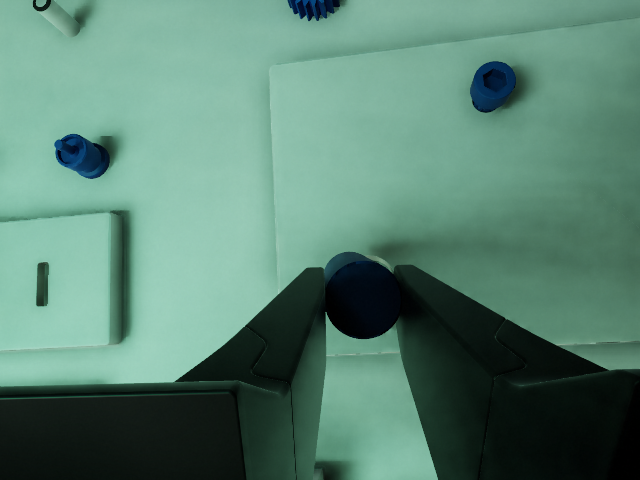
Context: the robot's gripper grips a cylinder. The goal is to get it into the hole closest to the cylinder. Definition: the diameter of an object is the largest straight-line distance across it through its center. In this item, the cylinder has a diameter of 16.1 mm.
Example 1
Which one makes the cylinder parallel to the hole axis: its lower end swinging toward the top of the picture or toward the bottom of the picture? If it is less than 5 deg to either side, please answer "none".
down
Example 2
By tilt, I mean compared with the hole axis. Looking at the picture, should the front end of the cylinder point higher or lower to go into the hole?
lower
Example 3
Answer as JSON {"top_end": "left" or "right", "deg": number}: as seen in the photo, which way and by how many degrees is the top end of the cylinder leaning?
{"top_end": "right", "deg": 8}
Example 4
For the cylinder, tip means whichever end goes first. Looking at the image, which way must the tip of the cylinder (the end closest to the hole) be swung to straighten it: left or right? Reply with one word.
right
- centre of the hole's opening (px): (369, 280)
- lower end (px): (349, 278)
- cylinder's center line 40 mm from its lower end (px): (360, 294)
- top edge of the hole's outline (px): (369, 255)
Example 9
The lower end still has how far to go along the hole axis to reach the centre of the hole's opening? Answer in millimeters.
Hard to tell when looking along the axis: probably 2 to 19 mm. A look from the side would help.
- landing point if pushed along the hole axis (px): (353, 281)
